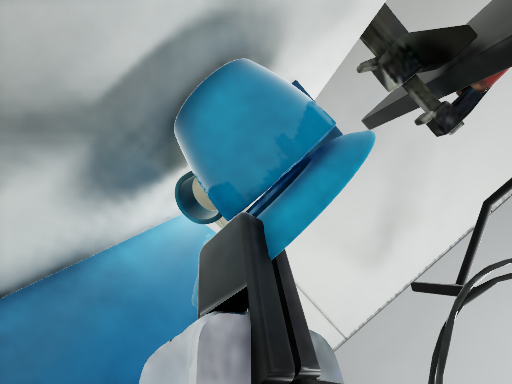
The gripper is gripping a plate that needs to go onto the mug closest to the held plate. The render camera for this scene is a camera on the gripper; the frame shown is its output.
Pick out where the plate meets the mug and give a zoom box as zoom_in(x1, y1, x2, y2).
zoom_in(90, 50, 370, 330)
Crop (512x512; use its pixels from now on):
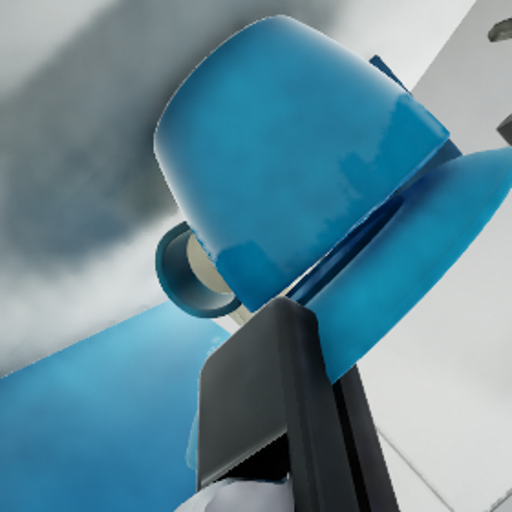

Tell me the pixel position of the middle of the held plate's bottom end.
x=316, y=270

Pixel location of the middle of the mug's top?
x=347, y=226

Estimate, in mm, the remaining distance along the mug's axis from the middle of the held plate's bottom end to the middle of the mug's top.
3.3 mm

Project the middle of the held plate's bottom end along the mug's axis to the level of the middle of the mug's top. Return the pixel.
x=307, y=260

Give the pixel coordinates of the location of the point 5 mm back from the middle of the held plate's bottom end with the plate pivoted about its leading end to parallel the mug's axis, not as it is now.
x=330, y=285

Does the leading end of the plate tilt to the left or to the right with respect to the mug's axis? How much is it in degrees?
Left, 2°

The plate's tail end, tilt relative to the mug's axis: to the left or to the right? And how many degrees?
Right, 2°

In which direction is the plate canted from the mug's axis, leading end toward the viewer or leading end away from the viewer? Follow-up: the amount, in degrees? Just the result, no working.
Away, 1°

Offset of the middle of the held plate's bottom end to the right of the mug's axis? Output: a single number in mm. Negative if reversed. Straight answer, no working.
-12.3

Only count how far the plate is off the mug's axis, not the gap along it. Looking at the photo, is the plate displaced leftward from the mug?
Yes

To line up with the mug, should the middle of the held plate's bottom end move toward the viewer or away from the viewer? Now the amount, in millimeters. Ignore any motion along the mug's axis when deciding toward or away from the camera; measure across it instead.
Hard to tell from this view: somewhere between 10.0 mm toward and 14.0 mm away. I'd look again from closer, or from another side.
